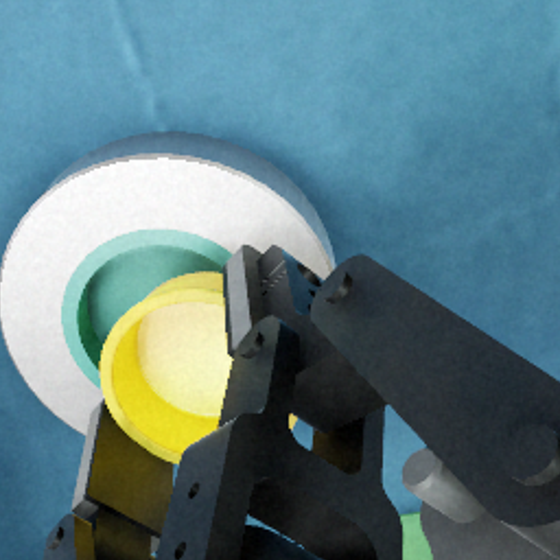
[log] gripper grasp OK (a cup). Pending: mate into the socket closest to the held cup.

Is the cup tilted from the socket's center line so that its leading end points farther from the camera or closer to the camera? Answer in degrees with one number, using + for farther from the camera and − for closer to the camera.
3
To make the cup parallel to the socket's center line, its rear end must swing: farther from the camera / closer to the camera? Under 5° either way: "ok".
ok
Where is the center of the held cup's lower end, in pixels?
(210, 348)
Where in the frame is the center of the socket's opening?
(164, 329)
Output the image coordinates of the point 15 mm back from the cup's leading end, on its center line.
(201, 378)
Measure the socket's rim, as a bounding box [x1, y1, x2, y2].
[77, 245, 254, 402]
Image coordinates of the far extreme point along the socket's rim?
(150, 400)
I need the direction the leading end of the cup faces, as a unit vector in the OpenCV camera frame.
[0.20, -0.49, 0.85]
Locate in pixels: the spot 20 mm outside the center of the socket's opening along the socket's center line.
(152, 371)
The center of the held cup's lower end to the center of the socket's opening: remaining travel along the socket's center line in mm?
5.4 mm
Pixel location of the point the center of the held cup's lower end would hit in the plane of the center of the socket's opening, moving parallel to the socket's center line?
(212, 338)
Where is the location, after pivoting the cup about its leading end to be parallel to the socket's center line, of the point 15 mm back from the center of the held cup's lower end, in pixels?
(205, 381)
